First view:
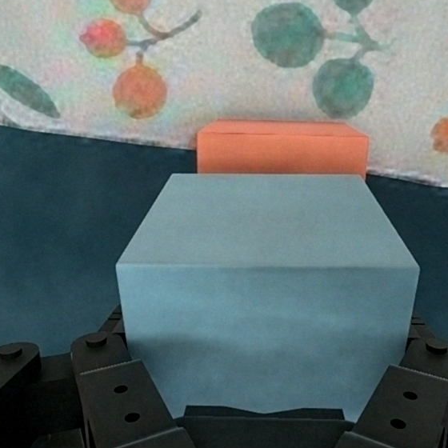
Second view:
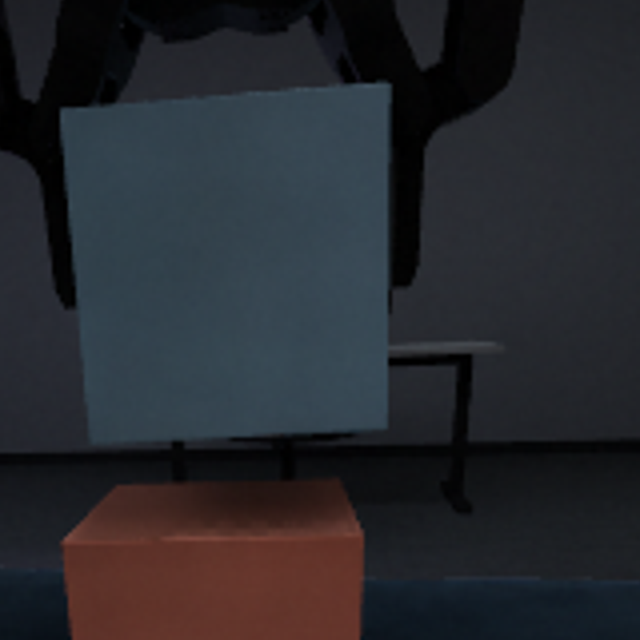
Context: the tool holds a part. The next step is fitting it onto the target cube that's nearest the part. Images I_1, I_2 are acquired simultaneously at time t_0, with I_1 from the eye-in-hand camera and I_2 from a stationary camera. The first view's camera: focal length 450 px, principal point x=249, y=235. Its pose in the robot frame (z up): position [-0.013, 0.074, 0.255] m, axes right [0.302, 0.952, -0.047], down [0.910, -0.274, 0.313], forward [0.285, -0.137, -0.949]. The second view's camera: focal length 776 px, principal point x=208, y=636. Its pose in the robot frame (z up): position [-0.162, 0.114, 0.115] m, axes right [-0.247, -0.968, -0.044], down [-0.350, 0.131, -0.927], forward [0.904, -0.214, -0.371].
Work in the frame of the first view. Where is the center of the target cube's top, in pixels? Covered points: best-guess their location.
x=279, y=217
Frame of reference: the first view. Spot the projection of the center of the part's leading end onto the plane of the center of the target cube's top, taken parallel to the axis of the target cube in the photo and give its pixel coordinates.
x=265, y=243
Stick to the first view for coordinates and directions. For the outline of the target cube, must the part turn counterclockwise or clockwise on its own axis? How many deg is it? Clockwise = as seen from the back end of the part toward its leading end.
1.2° clockwise
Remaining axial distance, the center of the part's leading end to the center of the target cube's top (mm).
16 mm
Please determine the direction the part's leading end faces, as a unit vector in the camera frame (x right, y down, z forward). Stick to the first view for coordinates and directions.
[0.03, -0.43, 0.90]
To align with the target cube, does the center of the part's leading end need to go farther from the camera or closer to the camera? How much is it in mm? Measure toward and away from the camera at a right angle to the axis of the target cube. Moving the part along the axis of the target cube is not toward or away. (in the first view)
12 mm closer
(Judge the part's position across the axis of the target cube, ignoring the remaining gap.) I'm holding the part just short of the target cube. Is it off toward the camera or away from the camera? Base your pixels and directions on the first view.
It's off away from the camera.
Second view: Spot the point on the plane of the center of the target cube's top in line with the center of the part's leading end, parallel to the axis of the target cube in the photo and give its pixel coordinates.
x=241, y=495
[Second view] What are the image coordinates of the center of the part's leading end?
x=240, y=437
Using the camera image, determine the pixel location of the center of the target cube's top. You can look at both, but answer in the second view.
x=219, y=505
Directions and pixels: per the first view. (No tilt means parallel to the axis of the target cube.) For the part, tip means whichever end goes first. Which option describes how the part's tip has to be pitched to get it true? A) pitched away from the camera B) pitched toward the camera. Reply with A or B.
A
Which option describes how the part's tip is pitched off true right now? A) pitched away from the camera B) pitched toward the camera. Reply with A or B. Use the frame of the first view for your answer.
B
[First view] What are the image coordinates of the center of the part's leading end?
x=264, y=257
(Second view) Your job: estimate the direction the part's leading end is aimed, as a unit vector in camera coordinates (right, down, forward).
[0.05, 0.97, 0.25]
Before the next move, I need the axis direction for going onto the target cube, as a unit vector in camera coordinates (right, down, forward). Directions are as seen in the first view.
[0.05, -0.31, 0.95]
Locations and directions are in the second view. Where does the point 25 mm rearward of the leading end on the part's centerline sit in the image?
x=236, y=341
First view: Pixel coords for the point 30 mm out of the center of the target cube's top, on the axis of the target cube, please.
x=280, y=240
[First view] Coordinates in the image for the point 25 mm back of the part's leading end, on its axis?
x=264, y=291
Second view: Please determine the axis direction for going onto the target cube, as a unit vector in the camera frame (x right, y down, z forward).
[0.04, 0.93, 0.37]
